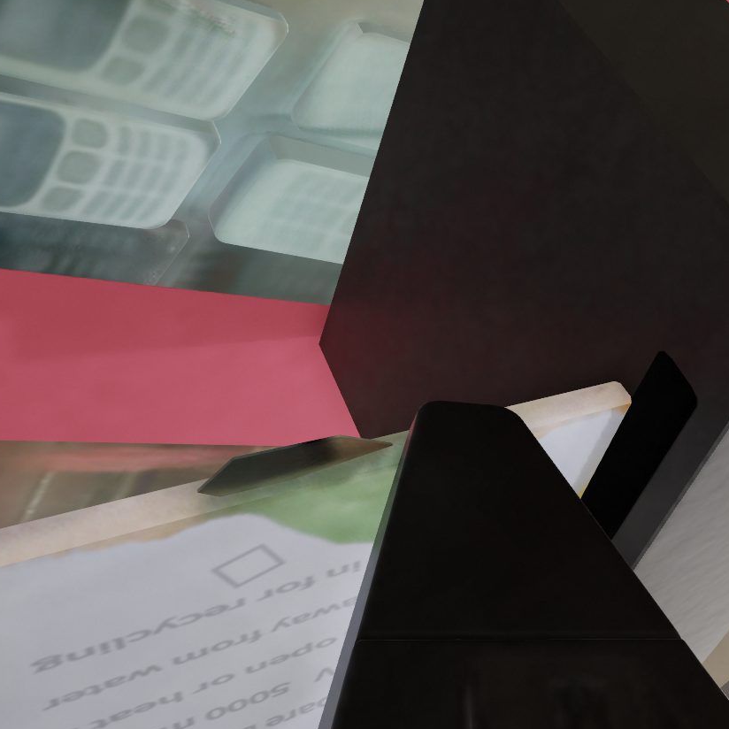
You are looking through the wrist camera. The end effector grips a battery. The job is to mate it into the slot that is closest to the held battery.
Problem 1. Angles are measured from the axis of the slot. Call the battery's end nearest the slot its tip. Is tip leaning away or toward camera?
away
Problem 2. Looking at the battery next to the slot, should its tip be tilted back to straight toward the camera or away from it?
Its tip should be tilted back toward the camera.
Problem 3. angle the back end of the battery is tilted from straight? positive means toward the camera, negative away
+2°
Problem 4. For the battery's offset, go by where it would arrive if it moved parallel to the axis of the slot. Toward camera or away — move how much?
5.3 mm toward the camera.
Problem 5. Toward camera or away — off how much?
5.3 mm away from the camera.
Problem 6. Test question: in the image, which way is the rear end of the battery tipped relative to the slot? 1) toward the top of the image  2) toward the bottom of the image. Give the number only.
2
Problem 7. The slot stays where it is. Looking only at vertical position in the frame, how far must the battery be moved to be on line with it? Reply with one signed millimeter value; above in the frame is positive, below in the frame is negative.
-0.7 mm
